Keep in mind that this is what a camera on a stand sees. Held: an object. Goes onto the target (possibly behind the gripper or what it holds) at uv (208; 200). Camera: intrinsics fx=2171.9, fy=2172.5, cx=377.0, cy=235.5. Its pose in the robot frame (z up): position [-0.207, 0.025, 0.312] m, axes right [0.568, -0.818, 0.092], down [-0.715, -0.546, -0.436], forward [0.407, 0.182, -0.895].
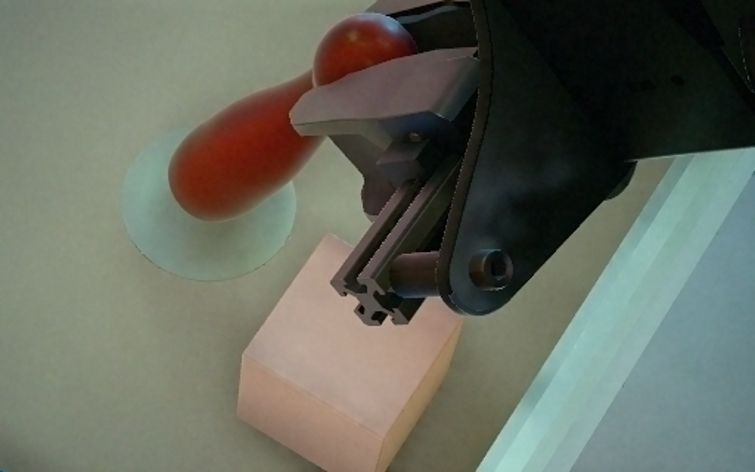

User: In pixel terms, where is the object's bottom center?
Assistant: [206, 181]
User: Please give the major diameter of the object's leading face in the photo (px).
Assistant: 91 px
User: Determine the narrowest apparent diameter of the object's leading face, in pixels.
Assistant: 76 px
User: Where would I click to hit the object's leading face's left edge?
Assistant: [165, 172]
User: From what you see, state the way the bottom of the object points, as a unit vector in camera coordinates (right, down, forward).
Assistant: [-0.49, 0.29, 0.82]
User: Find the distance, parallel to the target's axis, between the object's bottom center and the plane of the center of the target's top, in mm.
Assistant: 8.0 mm
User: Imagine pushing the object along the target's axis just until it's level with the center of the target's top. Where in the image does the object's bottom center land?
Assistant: [206, 200]
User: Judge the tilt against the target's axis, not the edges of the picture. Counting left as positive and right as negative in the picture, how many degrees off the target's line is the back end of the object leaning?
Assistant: -24°
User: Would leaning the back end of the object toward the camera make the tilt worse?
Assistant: Yes
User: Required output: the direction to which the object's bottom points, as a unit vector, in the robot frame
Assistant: [-0.15, 0.39, -0.91]
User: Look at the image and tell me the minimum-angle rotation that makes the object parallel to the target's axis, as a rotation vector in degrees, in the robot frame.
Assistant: [-23, -9, 0]
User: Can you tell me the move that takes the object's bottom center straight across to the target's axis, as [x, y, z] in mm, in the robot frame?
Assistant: [0.3, -0.5, 0.0]
